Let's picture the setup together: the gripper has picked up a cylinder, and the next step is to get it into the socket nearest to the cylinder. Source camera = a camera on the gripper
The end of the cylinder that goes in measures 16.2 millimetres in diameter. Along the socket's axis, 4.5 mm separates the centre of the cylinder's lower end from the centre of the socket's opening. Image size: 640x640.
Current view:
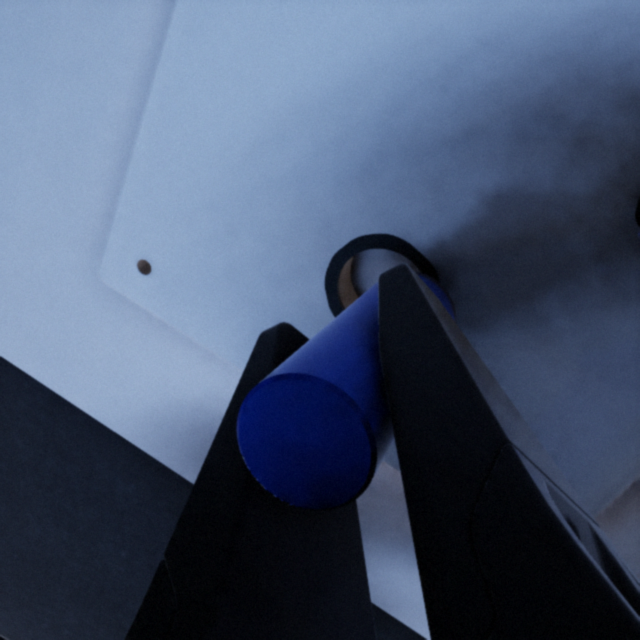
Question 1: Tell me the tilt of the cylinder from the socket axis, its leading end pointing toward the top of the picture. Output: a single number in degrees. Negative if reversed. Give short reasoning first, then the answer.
Leading end at (409, 315)
30 mm back along its center line: (357, 377)
If it were straight, that would be at (356, 406)
The difference has a component of 27.4 px toward the top of the picture
At about 6.32 px/mm, that's 27.4 / 6.32 = 4.3 mm
Its tail end leans asin(4.3 / 30) = 8° that way, so its leading end points toward the bottom of the picture
So: -8

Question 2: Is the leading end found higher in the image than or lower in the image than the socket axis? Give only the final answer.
Lower
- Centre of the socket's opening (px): (381, 293)
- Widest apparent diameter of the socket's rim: 95 px
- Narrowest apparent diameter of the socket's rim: 84 px
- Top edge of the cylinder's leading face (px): (414, 270)
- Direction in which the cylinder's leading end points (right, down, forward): [0.35, -0.28, 0.89]
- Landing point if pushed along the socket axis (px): (415, 305)
